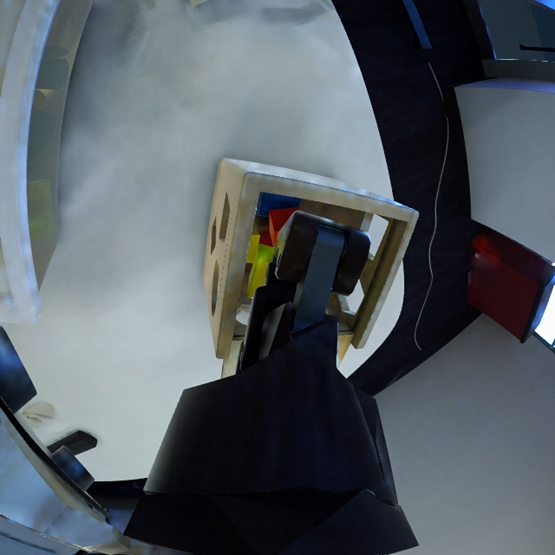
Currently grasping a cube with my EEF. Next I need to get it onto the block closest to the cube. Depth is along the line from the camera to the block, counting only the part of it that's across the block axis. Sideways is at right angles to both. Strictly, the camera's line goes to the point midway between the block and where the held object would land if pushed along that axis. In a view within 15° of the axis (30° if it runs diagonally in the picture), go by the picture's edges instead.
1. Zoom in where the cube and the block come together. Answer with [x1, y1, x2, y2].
[210, 180, 340, 310]
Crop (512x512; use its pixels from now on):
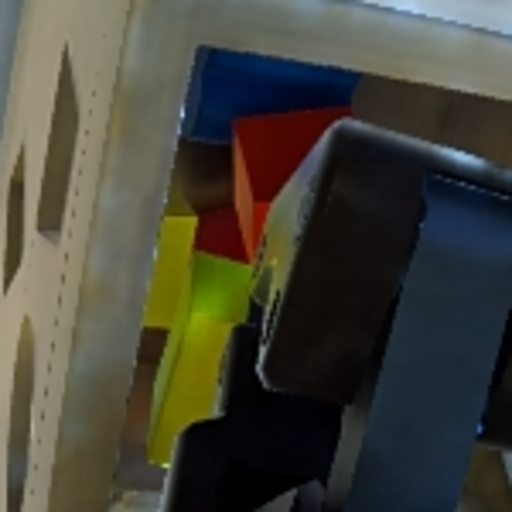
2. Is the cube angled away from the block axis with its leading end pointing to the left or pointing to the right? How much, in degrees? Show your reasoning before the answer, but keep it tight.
Leading end at (246, 338)
10 mm back along its center line: (247, 360)
If it were straight, that would be at (261, 361)
The difference has a component of 11.7 px to the left
At about 5.35 px/mm, that's 11.7 / 5.35 = 2.2 mm
Its rear end leans asin(2.2 / 10) = 13° that way, so its leading end points to the right
Answer: 13 deg right
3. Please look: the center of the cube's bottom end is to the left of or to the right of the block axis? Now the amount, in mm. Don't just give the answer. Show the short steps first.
Leading end at (246, 338), block at (127, 270)
Gap along the axis ≈ 46.8 mm
Pushed straight on, it lands at (190, 250)
Its miss has a component of 64.0 px to the right
Scale that way ≈ 4.31 px/mm
Offset = 64.0 / 4.31 = 14.8 mm
Answer: 14.8 mm right
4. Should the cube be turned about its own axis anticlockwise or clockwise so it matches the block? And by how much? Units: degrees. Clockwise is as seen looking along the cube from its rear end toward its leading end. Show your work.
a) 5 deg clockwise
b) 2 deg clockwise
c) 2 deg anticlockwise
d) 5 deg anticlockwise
Across its leading end, its midline runs from (173, 318) to (318, 357)
Matched to the block, that would run from (171, 325) to (320, 351)
So it's rolled about 5° clockwise
Answer: d
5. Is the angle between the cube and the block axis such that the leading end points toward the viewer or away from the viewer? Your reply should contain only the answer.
away
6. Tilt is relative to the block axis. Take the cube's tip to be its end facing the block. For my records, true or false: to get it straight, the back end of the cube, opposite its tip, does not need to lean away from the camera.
False
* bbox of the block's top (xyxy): [57, 205, 199, 330]
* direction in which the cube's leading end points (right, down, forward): [-0.04, -0.46, 0.89]
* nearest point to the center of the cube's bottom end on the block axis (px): (172, 362)
